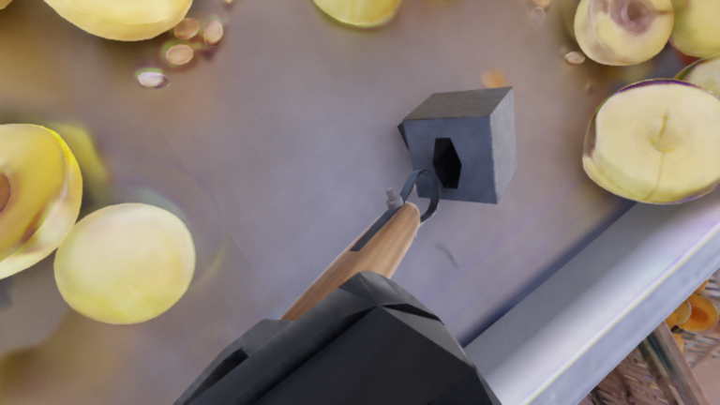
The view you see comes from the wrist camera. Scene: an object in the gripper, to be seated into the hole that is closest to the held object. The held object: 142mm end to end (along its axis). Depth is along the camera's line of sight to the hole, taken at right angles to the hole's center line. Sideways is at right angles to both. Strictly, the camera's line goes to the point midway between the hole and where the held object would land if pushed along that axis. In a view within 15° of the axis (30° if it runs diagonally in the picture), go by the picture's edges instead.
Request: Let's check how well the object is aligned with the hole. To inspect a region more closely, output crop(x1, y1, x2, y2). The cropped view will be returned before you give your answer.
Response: crop(330, 90, 530, 290)
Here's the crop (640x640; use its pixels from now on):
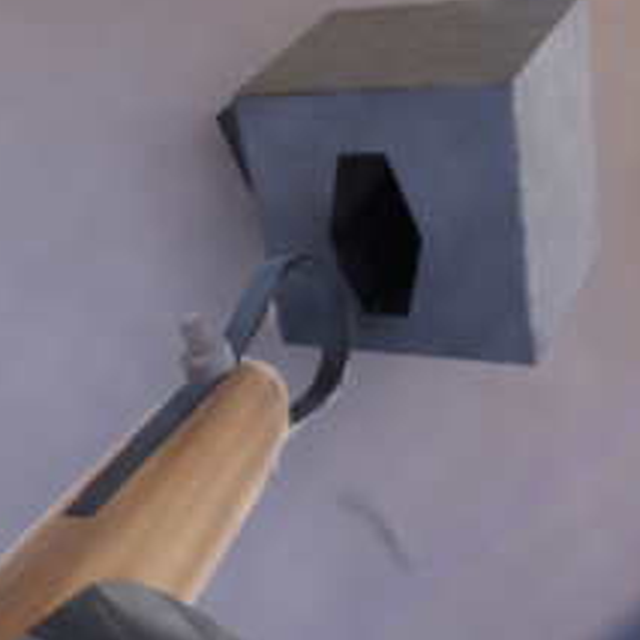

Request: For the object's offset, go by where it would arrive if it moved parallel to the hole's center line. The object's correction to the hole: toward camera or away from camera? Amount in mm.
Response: Toward camera, 8 mm.

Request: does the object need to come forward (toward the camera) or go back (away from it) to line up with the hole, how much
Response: forward, 8 mm

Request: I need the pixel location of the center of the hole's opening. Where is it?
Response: (374, 237)

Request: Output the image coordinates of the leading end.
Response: (332, 289)

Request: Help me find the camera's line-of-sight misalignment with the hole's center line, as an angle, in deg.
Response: 36

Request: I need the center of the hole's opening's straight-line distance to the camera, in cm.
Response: 15.9 cm

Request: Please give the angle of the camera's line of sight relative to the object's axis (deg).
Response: 39

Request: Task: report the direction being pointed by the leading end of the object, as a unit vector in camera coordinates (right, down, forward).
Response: [0.52, -0.53, 0.66]

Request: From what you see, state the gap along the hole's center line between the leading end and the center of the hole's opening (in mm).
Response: 3

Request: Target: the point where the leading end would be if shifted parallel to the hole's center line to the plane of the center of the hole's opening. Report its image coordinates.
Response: (341, 278)

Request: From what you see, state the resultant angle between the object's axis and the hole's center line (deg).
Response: 0

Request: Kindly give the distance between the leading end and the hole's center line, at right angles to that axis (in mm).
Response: 8
